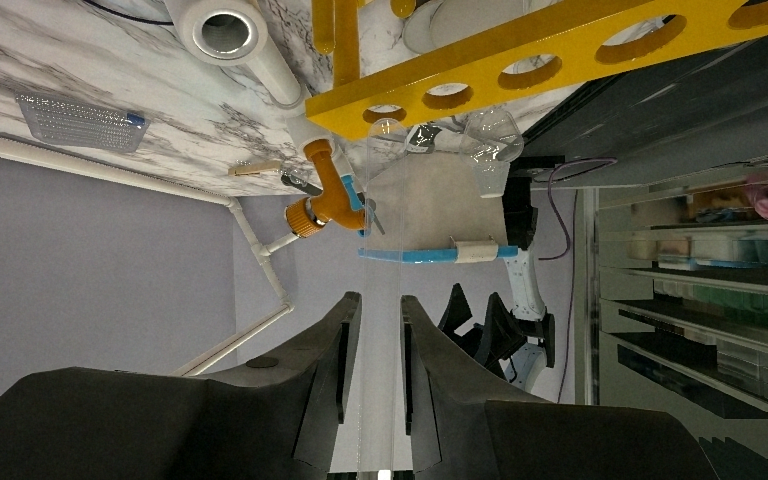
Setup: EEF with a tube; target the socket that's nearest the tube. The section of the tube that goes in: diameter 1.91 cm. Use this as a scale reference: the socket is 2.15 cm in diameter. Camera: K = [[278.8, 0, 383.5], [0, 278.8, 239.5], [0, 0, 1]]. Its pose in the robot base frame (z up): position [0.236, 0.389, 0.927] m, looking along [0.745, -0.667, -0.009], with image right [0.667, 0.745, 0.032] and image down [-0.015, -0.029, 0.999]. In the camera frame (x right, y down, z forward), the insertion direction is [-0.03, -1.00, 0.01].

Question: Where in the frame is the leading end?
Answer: [387, 119]
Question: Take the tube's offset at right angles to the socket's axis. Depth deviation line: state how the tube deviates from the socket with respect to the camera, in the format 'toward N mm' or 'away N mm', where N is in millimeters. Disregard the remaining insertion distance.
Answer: toward 2 mm
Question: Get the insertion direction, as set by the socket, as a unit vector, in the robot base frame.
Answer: [0.00, 0.00, -1.00]
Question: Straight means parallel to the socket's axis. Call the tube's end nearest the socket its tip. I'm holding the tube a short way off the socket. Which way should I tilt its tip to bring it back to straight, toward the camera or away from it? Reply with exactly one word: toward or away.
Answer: away
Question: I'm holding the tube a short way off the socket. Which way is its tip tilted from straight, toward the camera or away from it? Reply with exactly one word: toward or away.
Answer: toward
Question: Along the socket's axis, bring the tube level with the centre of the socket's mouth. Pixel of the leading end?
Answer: [387, 113]
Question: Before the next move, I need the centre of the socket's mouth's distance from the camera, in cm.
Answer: 15.2 cm
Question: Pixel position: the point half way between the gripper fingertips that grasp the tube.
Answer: [381, 287]
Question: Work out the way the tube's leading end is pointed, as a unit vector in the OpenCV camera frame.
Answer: [0.04, -1.00, -0.07]
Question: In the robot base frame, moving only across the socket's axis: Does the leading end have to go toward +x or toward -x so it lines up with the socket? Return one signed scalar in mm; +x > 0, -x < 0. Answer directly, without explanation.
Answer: 1
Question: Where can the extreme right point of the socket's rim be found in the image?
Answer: [406, 114]
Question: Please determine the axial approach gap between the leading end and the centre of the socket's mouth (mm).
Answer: 3 mm
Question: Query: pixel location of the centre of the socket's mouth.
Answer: [384, 115]
